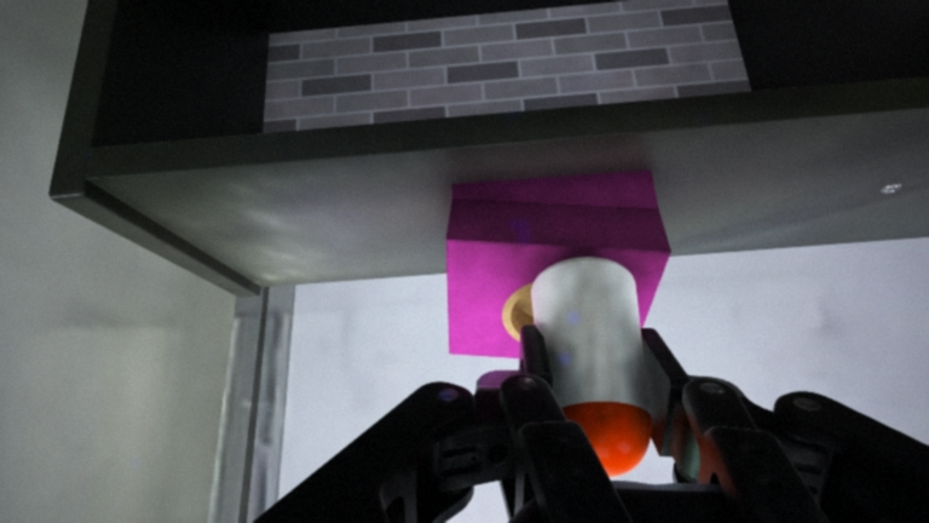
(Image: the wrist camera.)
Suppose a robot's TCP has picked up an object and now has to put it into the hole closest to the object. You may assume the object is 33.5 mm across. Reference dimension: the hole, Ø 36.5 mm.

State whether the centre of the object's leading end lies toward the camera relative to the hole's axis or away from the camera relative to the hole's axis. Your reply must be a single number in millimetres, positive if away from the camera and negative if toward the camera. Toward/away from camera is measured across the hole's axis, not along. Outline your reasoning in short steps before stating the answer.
Leading end at (581, 283), hole at (559, 317)
Gap along the axis ≈ 6.6 mm
Pushed straight in, it lands at (580, 269)
Its miss has a component of 46.2 px toward the camera
Scale that way ≈ 1.89 px/mm
Offset = 46.2 / 1.89 = 24.4 mm
Answer: -24.4

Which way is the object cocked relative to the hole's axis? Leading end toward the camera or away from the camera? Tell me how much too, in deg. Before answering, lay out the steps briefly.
Leading end at (581, 283)
50 mm back along its center line: (598, 434)
If it were straight, that would be at (596, 421)
The difference has a component of 15.4 px away from the camera
At about 1.87 px/mm, that's 15.4 / 1.87 = 8.2 mm
Its rear end leans asin(8.2 / 50) = 9° that way, so its leading end points toward the camera
Answer: toward, 9°
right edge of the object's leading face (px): (632, 279)
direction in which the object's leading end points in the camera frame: [0.04, -0.80, 0.60]
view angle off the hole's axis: 50°
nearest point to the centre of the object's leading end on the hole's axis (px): (560, 331)
